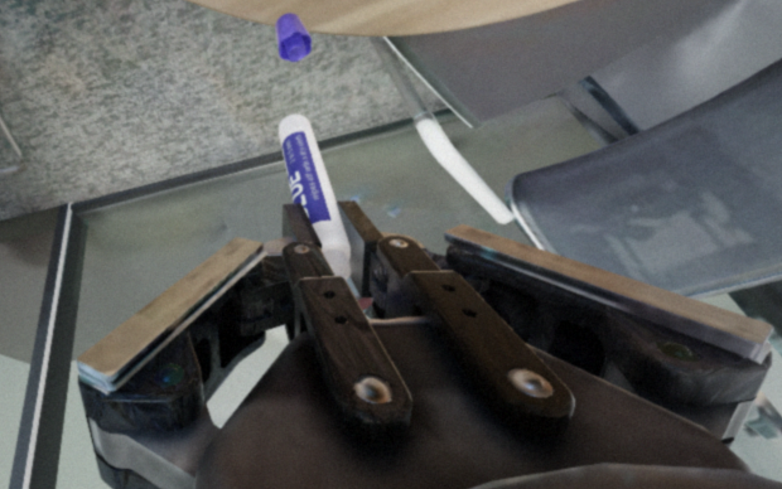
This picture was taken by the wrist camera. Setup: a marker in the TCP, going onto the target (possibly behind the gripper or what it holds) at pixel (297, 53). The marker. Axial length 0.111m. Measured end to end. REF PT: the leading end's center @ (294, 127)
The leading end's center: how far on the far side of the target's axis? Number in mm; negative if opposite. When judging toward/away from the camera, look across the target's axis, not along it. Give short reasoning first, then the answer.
Leading end at (294, 127), target at (297, 53)
Gap along the axis ≈ 38.4 mm
Pushed straight on, it lands at (281, 82)
Its miss has a component of 21.3 px away from the camera
Scale that way ≈ 1.39 px/mm
Offset = 21.3 / 1.39 = 15.3 mm
So: 15.3

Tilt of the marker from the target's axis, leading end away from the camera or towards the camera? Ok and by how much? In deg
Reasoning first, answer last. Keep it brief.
If it were straight, the marker would be seen about 47° from end-on
It's seen about 33° from end-on
Its back end leans 47 - 33 = 14° towards the camera, so its leading end points away from the camera
So: Away, 14°

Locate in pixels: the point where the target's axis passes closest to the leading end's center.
(312, 99)

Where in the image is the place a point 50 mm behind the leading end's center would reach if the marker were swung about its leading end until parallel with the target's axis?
(314, 204)
